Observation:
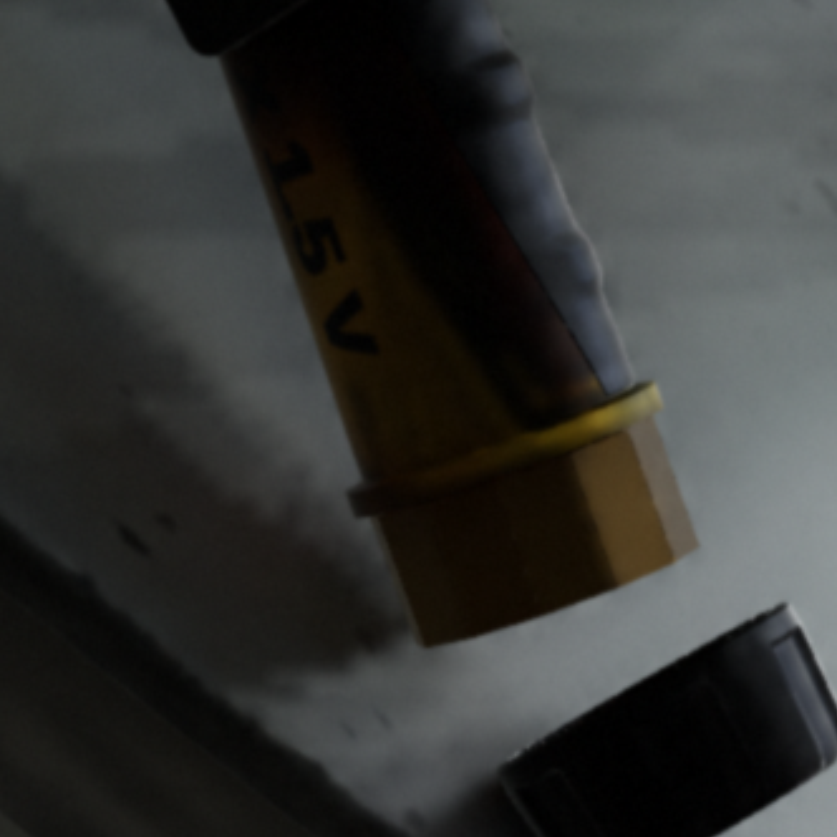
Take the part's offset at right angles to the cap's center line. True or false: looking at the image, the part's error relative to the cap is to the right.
False
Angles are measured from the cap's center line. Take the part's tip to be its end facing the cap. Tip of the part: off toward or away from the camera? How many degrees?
Away, 6°
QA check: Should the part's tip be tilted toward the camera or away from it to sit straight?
The tip should be tilted 6° toward the camera.
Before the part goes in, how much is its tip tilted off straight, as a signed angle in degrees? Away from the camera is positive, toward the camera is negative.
+6°
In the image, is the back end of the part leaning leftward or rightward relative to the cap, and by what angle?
Rightward, 10°
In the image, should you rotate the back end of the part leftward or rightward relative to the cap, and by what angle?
Leftward, 10°
